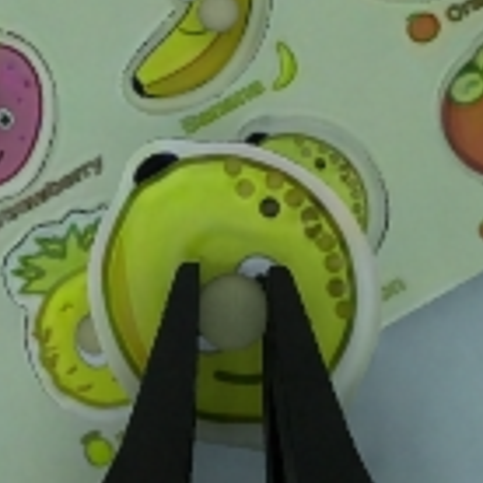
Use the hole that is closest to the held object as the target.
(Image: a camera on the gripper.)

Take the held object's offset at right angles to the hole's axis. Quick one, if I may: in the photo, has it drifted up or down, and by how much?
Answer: Up, 7.9 mm

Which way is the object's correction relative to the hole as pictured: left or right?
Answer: Right

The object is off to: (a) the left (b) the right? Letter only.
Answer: a

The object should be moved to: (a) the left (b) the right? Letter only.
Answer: b
